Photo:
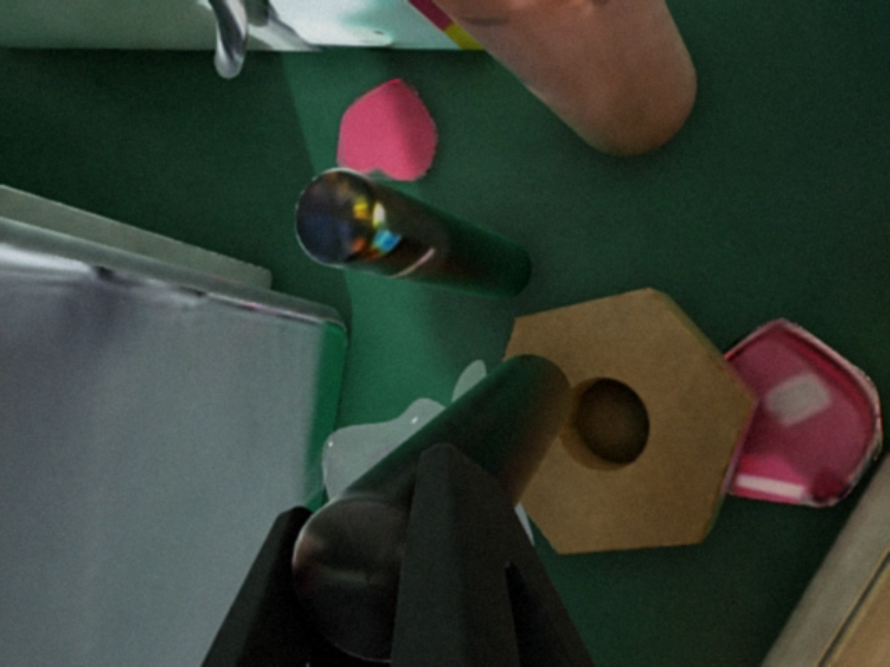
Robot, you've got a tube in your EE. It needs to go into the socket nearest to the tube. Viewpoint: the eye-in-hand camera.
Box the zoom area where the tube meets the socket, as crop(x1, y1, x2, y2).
crop(320, 210, 700, 590)
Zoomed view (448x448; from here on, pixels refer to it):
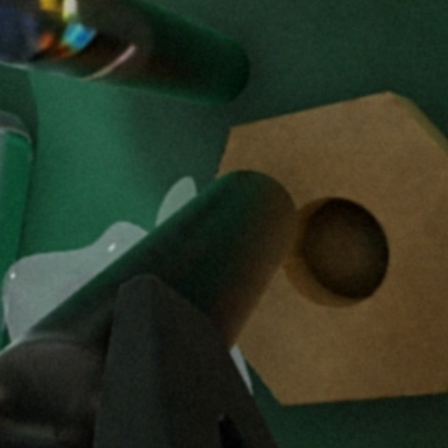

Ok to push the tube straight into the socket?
Not yet. Swing the tube's rear end 11.7° toward the top of the picture and 7.7° away from the viewer, pivoting on its leading end. Move the tube 9.9 mm toward the bottom of the picture and 7.5 mm toward the viewer. Then guide it straight in.

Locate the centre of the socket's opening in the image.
(332, 252)

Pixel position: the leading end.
(247, 218)

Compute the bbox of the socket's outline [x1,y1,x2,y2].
[279, 196, 388, 308]

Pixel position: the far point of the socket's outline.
(280, 261)

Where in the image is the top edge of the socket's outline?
(321, 197)

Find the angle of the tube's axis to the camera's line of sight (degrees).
16.6°

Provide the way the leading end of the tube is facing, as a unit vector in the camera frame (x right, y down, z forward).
[0.29, -0.14, 0.95]

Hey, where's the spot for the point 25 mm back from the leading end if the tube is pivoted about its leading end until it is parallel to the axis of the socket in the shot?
(195, 225)

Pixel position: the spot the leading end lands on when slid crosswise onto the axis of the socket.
(294, 262)

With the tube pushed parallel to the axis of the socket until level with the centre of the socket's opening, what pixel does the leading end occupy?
(291, 213)
